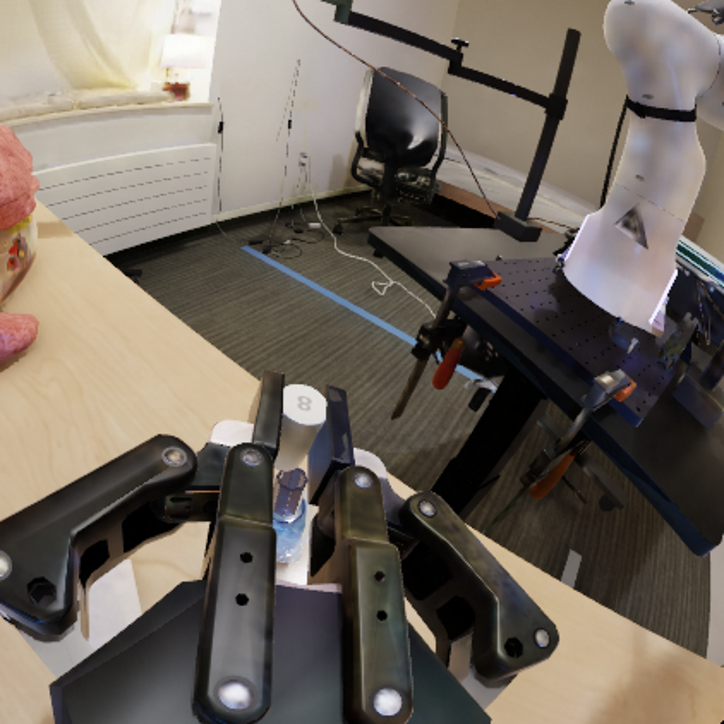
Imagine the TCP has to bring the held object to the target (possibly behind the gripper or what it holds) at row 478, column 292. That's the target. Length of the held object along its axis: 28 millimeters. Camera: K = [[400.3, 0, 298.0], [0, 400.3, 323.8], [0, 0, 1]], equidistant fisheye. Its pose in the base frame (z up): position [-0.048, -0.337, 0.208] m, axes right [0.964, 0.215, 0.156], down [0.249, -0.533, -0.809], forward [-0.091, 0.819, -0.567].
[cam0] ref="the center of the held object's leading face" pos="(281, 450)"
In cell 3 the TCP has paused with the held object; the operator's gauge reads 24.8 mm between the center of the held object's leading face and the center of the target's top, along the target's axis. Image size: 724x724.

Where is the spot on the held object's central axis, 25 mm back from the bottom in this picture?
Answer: (302, 408)
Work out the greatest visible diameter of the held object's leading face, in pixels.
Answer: 49 px
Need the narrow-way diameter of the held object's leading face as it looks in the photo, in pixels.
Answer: 38 px
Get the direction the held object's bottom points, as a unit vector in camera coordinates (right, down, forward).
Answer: [-0.30, 0.76, 0.58]
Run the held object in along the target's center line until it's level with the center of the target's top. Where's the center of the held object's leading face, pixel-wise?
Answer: (273, 485)
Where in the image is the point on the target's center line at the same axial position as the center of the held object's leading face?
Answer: (301, 442)
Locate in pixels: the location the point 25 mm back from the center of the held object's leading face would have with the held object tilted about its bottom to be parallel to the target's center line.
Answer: (291, 404)
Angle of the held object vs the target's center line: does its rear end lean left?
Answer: No
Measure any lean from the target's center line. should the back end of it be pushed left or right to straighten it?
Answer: left
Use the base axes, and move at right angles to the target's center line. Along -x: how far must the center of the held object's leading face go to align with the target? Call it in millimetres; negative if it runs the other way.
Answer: -6.4
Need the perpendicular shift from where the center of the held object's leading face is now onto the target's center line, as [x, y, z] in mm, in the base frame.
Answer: [6.4, 6.0, 0.0]
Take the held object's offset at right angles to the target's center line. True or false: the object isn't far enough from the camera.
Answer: True
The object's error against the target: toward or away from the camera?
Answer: Toward
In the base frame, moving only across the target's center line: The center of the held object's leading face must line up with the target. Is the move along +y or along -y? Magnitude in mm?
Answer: +y, 6.0 mm
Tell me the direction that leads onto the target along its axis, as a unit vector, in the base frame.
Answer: [0.00, 0.00, -1.00]
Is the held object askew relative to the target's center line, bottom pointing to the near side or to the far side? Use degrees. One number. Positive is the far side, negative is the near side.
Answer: 1
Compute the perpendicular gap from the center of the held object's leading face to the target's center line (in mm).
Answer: 8.7 mm
